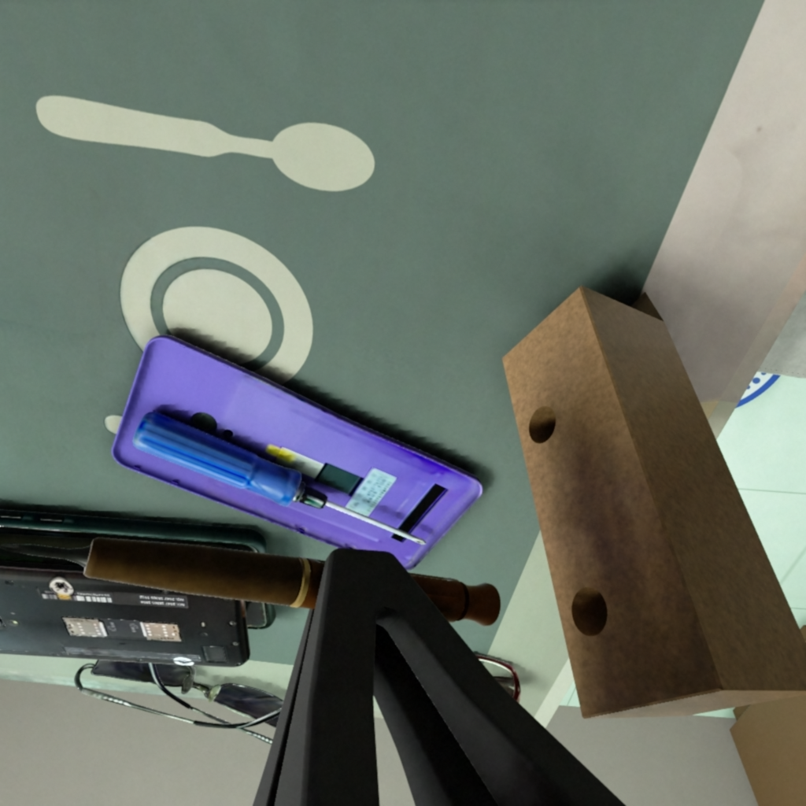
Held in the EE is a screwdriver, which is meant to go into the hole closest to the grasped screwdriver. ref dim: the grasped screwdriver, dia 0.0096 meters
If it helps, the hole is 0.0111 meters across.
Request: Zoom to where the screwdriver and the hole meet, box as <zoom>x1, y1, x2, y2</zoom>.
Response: <zoom>420, 520, 670, 770</zoom>
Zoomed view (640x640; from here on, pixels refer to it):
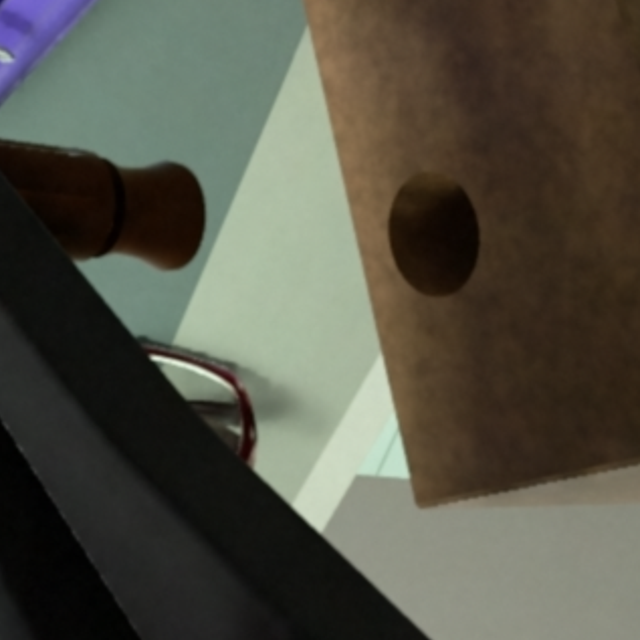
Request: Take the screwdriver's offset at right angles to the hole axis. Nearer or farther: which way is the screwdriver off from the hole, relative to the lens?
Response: Farther
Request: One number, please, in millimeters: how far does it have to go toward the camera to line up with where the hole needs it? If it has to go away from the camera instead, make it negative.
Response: +9 mm
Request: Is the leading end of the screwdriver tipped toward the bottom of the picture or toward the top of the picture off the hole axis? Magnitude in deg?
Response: down, 1°
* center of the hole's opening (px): (432,233)
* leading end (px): (176,216)
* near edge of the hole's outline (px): (479,237)
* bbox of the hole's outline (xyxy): [388, 171, 479, 297]
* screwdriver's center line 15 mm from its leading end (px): (40,200)
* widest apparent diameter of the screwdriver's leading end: 111 px
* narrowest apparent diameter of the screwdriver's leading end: 66 px
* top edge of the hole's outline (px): (431,170)
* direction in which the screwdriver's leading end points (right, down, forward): [0.86, 0.25, 0.45]
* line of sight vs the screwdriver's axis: 51°
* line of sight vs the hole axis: 43°
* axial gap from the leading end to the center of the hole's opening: 23 mm
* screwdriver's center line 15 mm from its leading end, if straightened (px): (39,204)
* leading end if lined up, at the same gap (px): (245,216)
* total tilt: 1°
